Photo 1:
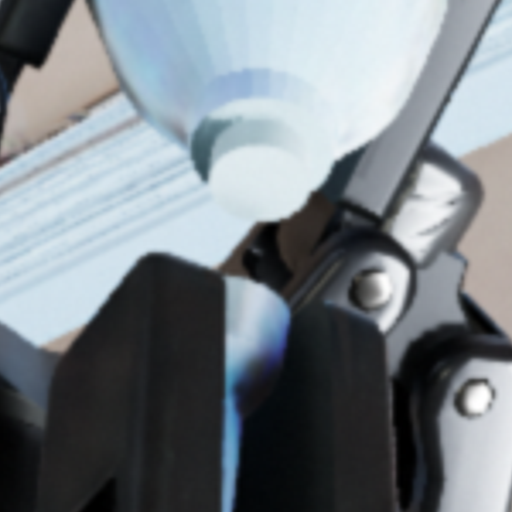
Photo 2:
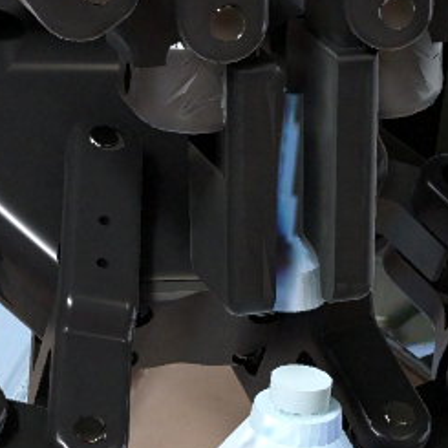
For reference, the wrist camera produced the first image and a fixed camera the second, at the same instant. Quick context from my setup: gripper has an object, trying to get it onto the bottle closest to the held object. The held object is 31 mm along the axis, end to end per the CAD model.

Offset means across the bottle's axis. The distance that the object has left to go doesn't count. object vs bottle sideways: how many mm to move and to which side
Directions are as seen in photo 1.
3 mm, right

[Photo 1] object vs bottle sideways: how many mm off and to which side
3 mm, left
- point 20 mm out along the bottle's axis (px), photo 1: (249, 351)
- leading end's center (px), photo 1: (218, 324)
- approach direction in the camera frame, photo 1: [0.11, -0.72, 0.69]
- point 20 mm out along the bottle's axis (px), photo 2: (318, 253)

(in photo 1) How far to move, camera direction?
8 mm toward the camera.

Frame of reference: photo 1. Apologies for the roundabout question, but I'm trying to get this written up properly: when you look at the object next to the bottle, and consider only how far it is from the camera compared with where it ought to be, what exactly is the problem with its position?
It's too far from the camera
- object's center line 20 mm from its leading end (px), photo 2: (291, 167)
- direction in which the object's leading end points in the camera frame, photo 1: [0.09, -0.76, 0.64]
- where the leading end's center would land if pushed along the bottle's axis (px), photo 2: (276, 353)
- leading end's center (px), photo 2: (283, 295)
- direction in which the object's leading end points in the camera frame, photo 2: [-0.08, 0.92, 0.38]
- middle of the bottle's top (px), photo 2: (301, 377)
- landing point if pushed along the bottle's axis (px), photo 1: (224, 249)

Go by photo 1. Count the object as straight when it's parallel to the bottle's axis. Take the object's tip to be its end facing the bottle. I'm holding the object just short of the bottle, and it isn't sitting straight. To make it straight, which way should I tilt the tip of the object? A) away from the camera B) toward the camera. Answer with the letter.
A
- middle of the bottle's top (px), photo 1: (259, 184)

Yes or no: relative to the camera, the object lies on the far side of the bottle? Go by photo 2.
Yes
